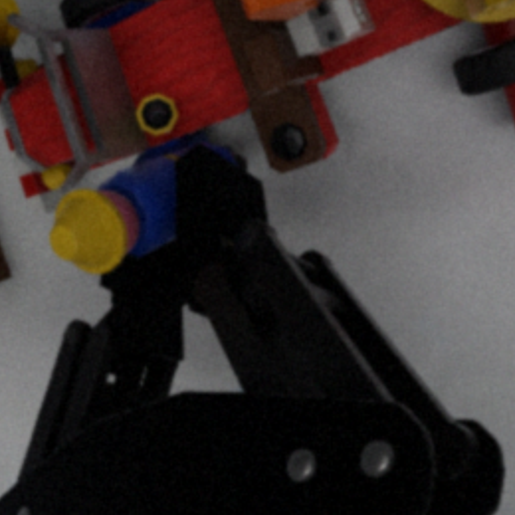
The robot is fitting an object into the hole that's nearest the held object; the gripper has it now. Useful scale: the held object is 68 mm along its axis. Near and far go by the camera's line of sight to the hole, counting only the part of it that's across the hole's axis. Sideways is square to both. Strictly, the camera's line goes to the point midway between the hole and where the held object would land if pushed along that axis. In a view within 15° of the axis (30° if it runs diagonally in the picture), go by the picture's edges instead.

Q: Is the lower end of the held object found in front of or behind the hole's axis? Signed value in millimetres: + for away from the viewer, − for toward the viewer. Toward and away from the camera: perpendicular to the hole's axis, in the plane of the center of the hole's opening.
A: -1.8
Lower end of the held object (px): (240, 163)
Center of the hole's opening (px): (288, 142)
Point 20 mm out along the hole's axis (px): (264, 154)
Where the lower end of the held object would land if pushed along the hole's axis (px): (291, 137)
